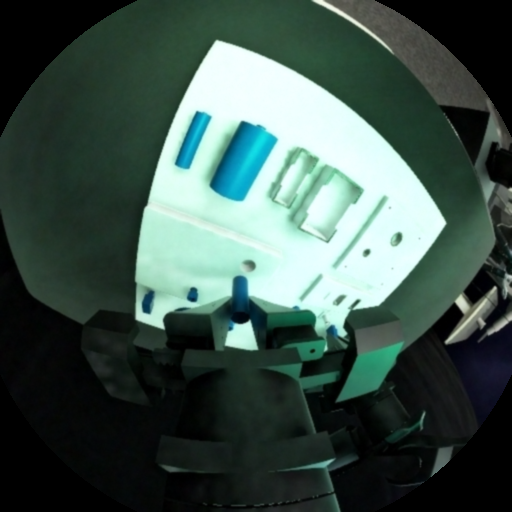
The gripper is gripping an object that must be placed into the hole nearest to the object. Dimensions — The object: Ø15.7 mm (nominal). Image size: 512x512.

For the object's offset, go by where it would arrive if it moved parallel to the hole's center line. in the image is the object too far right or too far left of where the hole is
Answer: too far left
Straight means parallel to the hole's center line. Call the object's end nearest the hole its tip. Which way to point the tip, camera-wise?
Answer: Toward the camera.
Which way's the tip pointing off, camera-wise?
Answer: Away from the camera.
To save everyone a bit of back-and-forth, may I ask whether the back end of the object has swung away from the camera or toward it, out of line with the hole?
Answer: Toward
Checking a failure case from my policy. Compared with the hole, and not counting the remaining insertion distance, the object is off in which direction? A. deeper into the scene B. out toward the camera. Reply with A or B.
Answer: A
